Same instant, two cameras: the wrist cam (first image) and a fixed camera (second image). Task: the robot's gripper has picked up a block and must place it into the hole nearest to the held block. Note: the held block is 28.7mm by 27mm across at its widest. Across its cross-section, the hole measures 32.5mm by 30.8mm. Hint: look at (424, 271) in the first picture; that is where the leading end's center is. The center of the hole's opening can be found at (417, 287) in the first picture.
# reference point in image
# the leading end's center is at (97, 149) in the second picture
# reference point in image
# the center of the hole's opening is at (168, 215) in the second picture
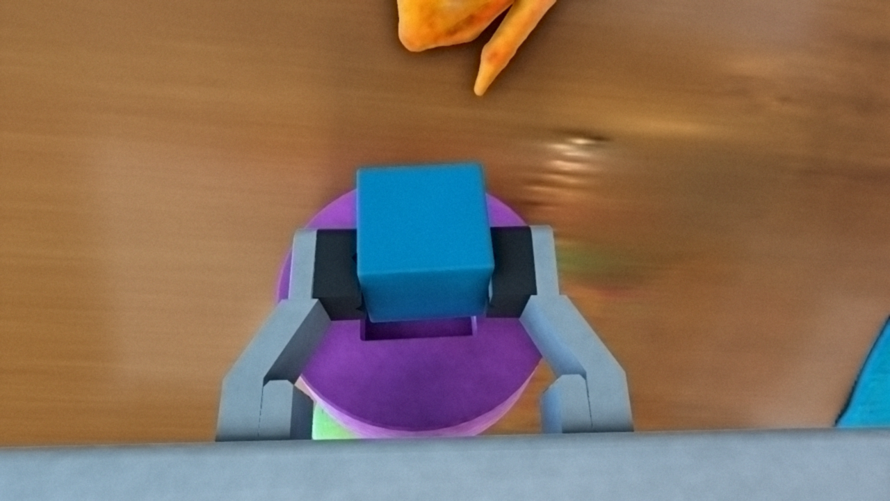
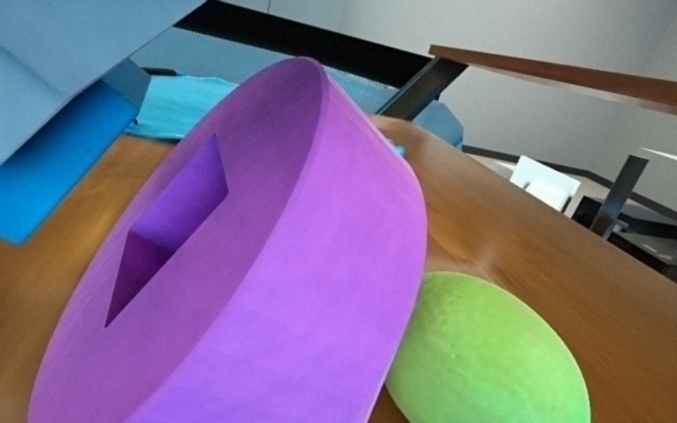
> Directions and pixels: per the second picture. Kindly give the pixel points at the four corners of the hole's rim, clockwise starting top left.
(215, 131), (229, 194), (103, 330), (128, 228)
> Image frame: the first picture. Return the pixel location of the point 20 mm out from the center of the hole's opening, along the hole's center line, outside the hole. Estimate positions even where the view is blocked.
(415, 254)
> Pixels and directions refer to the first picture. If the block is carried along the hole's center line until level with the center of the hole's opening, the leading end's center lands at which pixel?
(425, 296)
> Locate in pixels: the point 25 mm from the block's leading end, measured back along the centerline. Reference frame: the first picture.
(423, 223)
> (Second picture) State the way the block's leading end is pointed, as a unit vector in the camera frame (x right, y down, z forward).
[0.62, 0.54, 0.57]
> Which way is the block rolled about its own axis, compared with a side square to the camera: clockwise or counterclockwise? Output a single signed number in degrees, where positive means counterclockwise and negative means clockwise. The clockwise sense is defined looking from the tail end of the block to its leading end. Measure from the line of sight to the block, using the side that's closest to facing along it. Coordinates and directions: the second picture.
-21.2
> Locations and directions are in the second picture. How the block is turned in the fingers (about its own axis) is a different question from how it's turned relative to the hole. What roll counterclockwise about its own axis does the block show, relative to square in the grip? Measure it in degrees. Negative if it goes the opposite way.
2.7
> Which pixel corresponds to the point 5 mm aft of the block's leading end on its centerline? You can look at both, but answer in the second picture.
(67, 129)
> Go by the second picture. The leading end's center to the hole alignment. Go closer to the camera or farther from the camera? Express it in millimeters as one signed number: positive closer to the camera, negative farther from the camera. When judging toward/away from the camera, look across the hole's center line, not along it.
0.8
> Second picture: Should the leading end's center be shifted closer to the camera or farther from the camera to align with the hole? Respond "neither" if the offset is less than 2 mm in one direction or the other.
neither
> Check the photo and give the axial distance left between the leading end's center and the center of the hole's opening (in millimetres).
15.8 mm
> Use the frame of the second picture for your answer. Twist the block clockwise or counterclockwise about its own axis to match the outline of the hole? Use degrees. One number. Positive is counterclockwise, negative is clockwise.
-0.7
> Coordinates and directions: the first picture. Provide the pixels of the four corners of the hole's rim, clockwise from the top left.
(361, 243), (468, 239), (477, 335), (359, 341)
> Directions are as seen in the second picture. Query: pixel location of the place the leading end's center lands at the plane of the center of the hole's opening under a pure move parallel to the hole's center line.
(178, 199)
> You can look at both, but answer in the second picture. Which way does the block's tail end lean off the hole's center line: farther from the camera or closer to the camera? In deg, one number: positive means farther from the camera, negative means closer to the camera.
-0.8
